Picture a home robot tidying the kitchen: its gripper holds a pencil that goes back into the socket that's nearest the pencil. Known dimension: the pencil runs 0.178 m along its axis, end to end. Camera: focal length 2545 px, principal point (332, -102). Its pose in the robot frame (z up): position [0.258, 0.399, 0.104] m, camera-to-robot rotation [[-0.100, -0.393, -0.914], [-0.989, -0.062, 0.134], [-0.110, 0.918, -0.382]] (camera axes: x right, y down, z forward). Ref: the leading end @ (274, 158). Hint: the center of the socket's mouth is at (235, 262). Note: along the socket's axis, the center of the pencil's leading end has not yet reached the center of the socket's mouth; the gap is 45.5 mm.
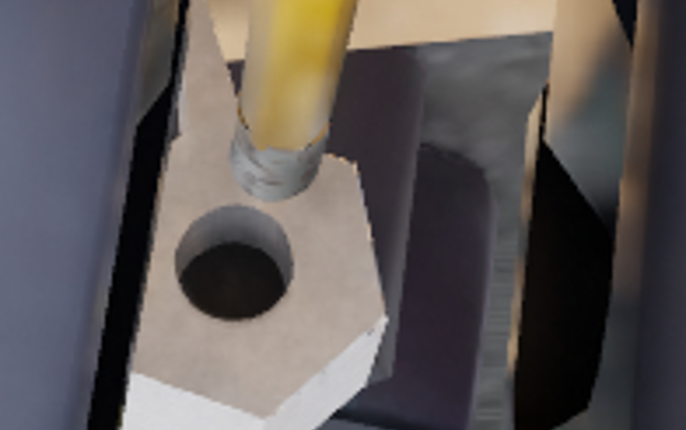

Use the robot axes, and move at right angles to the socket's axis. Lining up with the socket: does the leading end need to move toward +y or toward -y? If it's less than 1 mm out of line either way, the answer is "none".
+y
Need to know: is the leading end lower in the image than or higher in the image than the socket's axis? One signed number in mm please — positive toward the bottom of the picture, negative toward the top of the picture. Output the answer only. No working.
2.1
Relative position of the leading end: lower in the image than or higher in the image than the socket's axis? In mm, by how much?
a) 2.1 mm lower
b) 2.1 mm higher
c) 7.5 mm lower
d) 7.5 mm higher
a
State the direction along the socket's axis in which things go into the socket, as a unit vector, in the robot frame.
[-0.99, 0.16, 0.00]
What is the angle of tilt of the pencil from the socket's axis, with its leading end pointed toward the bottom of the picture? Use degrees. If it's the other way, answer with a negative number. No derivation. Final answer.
0.2
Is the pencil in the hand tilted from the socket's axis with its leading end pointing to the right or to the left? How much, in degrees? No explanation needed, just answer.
left, 1.0 deg
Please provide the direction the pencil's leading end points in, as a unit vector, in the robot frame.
[-0.99, 0.17, 0.00]
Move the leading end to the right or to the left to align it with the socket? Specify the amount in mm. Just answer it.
left, 2.5 mm
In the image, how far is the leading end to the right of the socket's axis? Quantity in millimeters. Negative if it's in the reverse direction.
2.5
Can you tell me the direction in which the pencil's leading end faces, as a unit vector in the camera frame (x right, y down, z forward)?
[-0.07, 0.38, 0.92]
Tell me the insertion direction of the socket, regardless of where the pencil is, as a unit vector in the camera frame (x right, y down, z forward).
[-0.06, 0.38, 0.92]
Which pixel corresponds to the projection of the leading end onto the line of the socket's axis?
(246, 133)
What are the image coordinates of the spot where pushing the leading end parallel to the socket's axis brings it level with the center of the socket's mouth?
(258, 283)
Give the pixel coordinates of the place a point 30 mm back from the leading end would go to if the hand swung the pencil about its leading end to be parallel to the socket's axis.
(288, 45)
